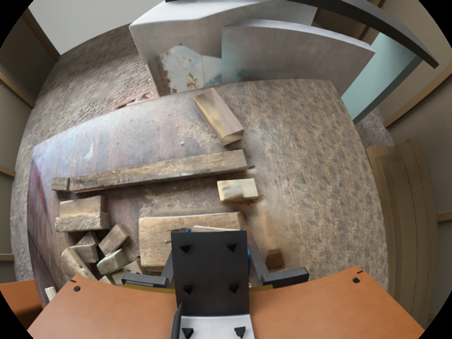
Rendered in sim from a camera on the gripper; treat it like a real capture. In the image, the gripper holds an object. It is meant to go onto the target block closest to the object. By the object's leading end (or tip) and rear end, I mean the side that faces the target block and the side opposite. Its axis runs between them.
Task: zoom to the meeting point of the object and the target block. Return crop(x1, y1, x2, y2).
crop(60, 89, 310, 339)
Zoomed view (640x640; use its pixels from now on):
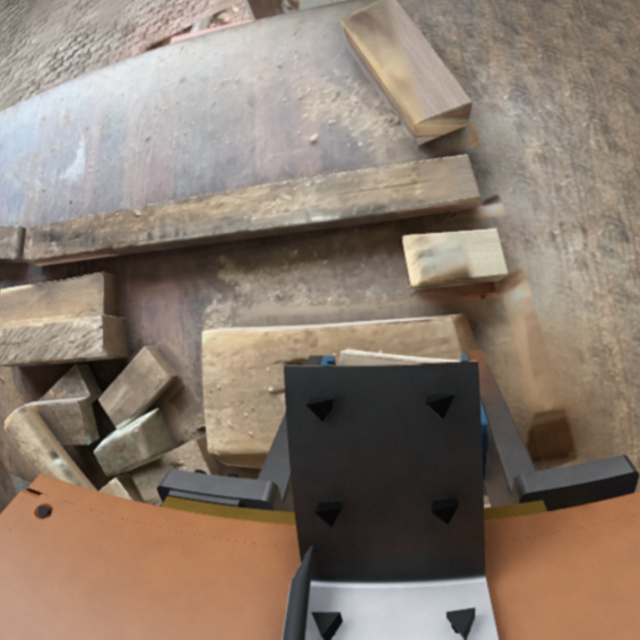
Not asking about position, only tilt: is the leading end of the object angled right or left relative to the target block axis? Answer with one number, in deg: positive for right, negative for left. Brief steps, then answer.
Leading end at (400, 387)
10 mm back along its center line: (399, 390)
If it were straight, that would be at (399, 390)
The difference has a component of 0.2 px right
At about 2.83 px/mm, that's 0.2 / 2.83 = 0.1 mm
Its rear end leans asin(0.1 / 10) = 1° that way, so its leading end points left
=> -1
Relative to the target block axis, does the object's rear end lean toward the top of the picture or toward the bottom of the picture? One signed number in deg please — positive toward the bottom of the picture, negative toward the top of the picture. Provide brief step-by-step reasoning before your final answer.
Leading end at (400, 387)
10 mm back along its center line: (399, 390)
If it were straight, that would be at (399, 390)
The difference has a component of 0.4 px toward the bottom of the picture
At about 2.73 px/mm, that's 0.4 / 2.73 = 0.1 mm
Its rear end leans asin(0.1 / 10) = 1° that way, so its leading end points toward the top of the picture
=> 1
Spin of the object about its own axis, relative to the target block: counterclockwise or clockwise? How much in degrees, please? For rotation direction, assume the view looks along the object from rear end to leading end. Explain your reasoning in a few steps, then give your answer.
Across its leading end, its midline runs from (343, 380) to (458, 391)
Matched to the target block, that would run from (343, 391) to (458, 381)
So it's rolled about 11° clockwise
=> 11 deg clockwise
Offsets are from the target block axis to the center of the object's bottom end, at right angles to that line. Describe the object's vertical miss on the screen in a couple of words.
Too far up
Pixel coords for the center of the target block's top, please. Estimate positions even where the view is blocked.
(333, 393)
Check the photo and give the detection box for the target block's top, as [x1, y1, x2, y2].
[200, 318, 486, 457]
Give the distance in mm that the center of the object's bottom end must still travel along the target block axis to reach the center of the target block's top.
Hard to tell when looking along the axis: probably 0 to 21 mm. A look from the side would settle it.
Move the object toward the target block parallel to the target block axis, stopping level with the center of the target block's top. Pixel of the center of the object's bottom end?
(401, 382)
